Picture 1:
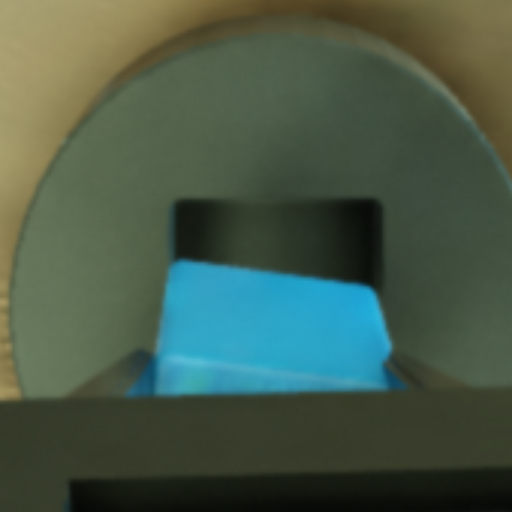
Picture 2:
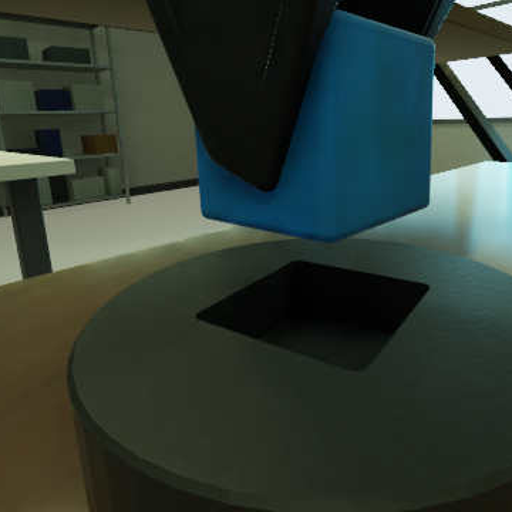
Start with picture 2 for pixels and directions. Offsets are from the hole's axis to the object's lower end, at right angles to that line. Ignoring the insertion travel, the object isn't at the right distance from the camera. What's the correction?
Move it farther from the camera.
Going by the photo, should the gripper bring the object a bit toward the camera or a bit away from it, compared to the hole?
A bit away from the camera, 3.1 mm.
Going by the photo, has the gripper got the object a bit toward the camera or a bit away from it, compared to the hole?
A bit toward the camera, 3.1 mm.
